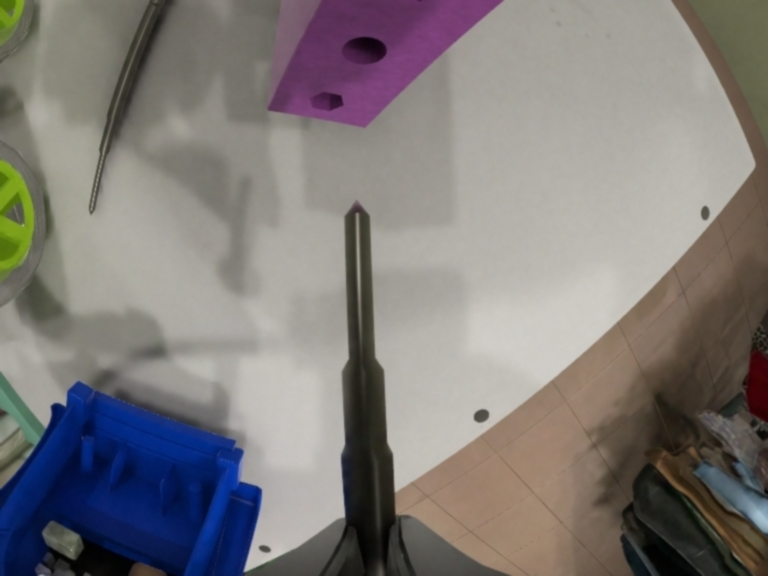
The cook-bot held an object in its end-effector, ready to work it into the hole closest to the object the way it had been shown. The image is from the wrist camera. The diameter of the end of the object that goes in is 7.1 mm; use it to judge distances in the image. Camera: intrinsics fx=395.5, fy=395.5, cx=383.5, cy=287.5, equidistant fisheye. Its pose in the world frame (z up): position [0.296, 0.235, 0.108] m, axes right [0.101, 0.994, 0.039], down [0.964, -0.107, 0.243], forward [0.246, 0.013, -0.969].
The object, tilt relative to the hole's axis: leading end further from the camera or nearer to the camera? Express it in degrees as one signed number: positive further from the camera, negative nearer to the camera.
0
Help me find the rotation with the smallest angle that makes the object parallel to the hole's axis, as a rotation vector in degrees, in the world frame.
[0, 0, -1]
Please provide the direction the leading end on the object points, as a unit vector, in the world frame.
[-0.94, 0.07, -0.34]
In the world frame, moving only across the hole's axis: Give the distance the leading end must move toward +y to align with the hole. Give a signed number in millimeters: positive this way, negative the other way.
1.9
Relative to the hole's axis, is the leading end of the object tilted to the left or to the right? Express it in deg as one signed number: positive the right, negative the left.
-1
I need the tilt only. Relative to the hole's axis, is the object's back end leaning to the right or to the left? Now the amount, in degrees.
right, 1°
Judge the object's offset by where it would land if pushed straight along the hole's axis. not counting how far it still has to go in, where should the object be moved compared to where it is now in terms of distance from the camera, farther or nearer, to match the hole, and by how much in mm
nearer, 4.9 mm
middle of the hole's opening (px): (364, 51)
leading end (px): (356, 199)
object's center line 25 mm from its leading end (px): (361, 344)
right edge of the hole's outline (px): (386, 51)
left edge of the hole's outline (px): (341, 51)
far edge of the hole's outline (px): (364, 64)
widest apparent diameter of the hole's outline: 45 px
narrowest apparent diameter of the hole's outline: 27 px
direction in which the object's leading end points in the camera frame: [-0.04, -0.99, 0.10]
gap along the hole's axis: 29.5 mm
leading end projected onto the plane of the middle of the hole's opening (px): (355, 66)
